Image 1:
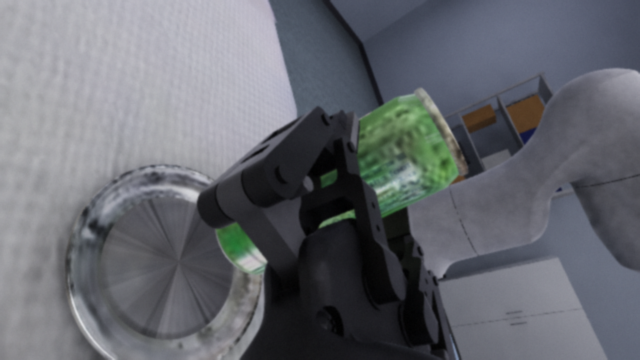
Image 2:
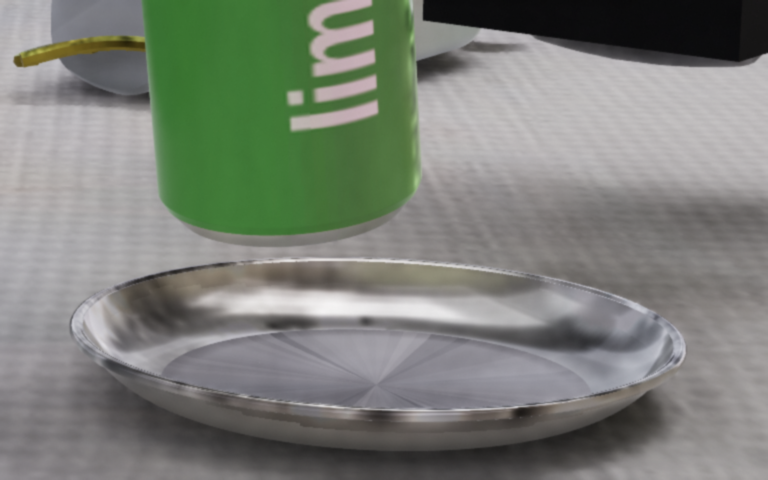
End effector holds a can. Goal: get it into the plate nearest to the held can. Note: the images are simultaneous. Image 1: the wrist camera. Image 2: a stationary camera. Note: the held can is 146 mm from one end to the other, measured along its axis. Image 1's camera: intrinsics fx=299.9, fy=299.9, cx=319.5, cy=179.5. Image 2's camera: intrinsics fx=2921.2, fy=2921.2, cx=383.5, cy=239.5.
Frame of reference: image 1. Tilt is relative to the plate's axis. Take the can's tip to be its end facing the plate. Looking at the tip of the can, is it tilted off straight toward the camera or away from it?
Toward
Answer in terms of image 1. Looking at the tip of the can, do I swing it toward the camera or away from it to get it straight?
Away
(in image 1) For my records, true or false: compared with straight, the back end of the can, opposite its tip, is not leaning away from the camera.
False
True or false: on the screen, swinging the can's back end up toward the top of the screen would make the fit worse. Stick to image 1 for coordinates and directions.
True
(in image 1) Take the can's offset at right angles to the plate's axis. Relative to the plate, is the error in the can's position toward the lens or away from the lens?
Away from the lens
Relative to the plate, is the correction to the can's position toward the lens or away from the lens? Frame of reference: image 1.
Toward the lens
